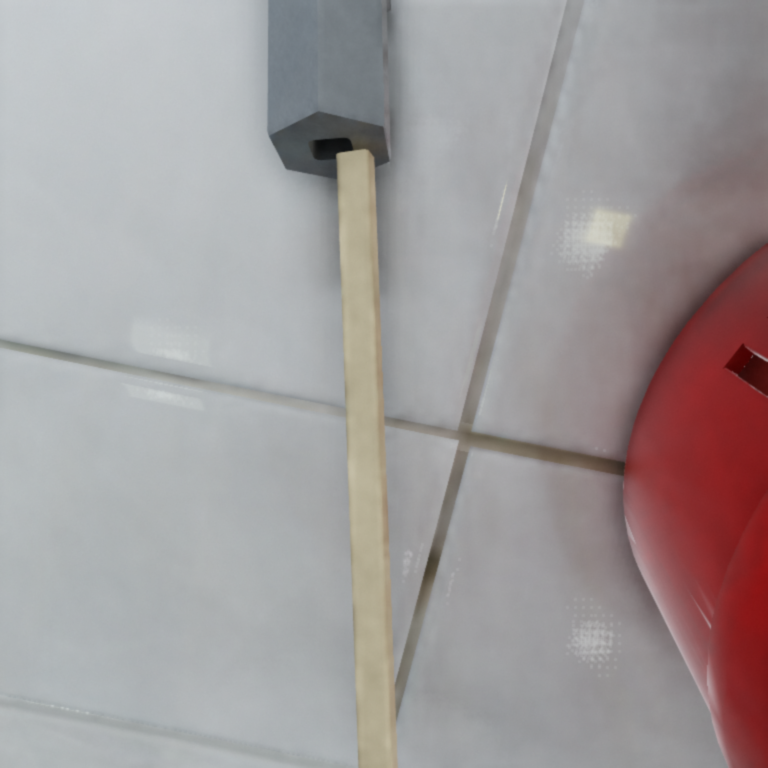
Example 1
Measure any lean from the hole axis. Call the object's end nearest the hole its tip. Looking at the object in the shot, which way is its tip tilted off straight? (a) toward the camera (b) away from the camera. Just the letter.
a
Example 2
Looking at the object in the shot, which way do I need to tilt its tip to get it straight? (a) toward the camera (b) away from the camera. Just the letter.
b
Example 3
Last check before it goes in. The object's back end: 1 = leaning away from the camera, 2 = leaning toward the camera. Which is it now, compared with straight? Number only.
1
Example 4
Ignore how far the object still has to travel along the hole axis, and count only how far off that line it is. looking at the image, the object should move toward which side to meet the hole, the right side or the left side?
the left side
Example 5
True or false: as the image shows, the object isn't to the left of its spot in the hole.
True
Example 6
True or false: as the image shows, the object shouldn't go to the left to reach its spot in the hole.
False
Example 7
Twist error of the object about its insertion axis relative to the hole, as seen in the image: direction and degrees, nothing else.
counterclockwise 9.3°
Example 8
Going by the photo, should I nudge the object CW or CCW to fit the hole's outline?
Nudge it 9.3° CW.
